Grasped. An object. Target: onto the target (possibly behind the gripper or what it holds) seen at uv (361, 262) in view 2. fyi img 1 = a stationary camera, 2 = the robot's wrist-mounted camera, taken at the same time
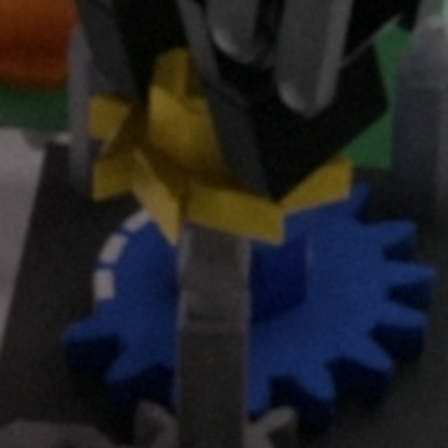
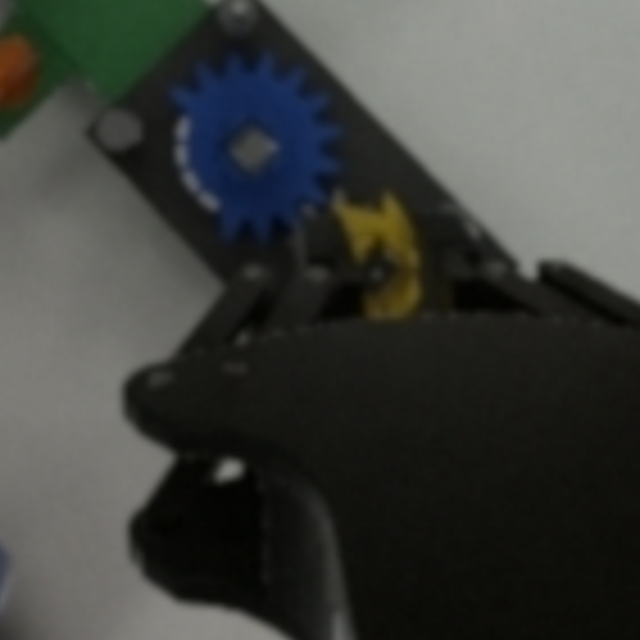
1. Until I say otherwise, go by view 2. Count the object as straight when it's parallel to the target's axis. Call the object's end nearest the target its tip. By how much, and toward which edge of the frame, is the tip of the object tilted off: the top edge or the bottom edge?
4° toward the bottom edge
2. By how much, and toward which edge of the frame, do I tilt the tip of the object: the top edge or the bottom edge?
4° toward the top edge
